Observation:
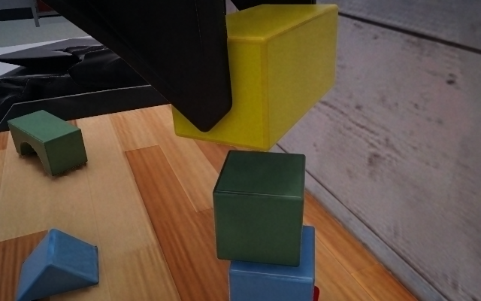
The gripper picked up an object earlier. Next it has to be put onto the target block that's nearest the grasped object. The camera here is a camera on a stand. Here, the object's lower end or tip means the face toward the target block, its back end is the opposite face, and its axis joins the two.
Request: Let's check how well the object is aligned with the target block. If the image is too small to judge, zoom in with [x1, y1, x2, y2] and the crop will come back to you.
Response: [120, 0, 420, 300]
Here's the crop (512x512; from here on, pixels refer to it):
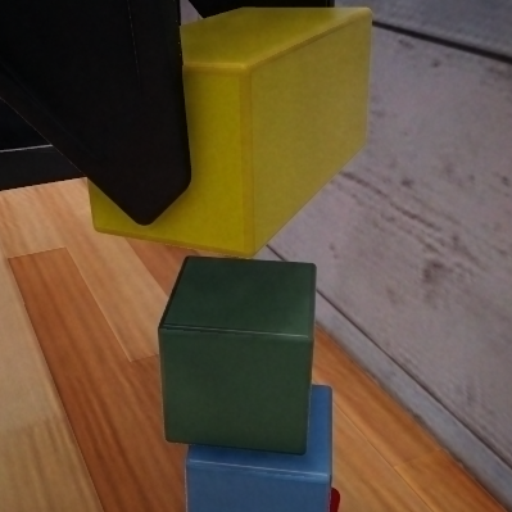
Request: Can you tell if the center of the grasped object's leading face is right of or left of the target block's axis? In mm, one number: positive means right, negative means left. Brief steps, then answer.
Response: Lower end at (247, 185), target block at (242, 291)
Gap along the axis ≈ 21.8 mm
Pushed straight on, it lands at (246, 284)
Its miss has a component of 3.8 px right
Scale that way ≈ 4.97 px/mm
Offset = 3.8 / 4.97 = 0.8 mm
Answer: 0.8
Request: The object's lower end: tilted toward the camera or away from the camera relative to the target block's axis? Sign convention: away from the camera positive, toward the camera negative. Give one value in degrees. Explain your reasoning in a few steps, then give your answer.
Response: If it were straight, the object would be seen about 67° from end-on
It's seen about 70° from end-on
Its back end leans 70 - 67 = 3° away from the camera, so its lower end points toward the camera
Answer: -3
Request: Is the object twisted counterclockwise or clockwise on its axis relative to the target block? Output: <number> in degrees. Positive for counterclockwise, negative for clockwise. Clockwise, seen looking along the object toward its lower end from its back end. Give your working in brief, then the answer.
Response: Across its lower end, its midline runs from (180, 176) to (320, 194)
Matched to the target block, that would run from (172, 184) to (324, 185)
So it's rolled about 19° clockwise
Answer: -19
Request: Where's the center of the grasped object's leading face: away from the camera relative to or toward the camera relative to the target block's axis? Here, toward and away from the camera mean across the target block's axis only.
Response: Away
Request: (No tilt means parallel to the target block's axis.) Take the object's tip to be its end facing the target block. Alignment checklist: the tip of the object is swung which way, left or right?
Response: right
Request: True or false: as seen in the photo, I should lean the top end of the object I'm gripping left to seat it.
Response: False
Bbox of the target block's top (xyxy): [156, 253, 316, 338]
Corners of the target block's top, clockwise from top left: (184, 253), (316, 261), (313, 338), (156, 326)
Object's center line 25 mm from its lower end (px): (243, 48)
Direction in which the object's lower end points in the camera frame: [0.05, 0.90, 0.43]
